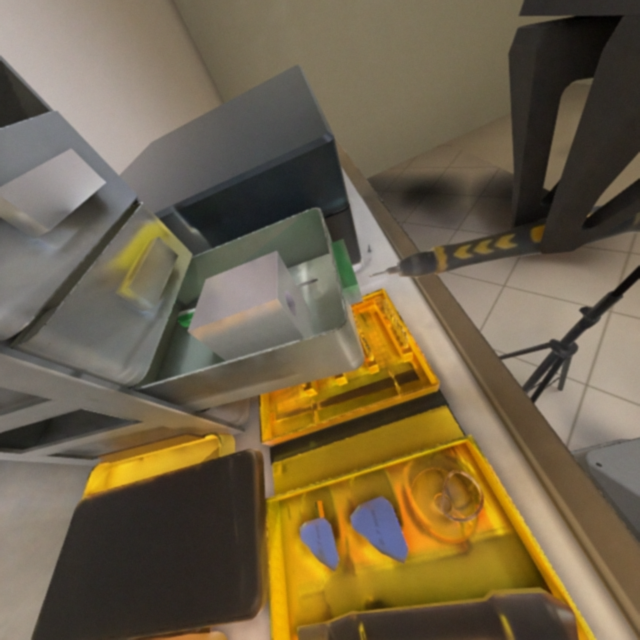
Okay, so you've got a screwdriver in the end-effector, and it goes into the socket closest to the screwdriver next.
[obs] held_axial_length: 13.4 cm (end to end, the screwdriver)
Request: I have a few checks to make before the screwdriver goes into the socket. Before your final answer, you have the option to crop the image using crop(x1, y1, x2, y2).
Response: crop(260, 110, 520, 370)
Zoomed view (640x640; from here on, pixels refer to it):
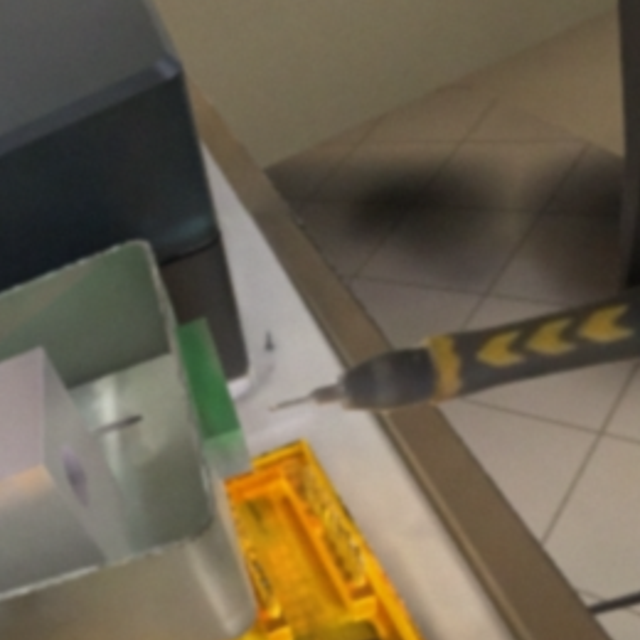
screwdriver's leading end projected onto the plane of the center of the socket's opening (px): (77, 477)
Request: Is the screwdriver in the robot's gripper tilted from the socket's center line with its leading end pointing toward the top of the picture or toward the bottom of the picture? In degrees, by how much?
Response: up, 7.3°
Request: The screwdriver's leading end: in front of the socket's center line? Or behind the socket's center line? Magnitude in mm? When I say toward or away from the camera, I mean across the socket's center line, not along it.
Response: Hard to tell from this view: probably between 9.0 mm in front and 2.0 mm behind. A closer look or another angle would help.
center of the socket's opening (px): (77, 477)
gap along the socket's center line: 50.2 mm
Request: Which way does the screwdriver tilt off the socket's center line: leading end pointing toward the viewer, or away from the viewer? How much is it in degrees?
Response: away, 3.1°
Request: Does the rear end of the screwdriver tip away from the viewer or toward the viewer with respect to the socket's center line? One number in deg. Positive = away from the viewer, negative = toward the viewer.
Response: -3.1
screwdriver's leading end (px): (269, 408)
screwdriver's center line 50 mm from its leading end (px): (496, 358)
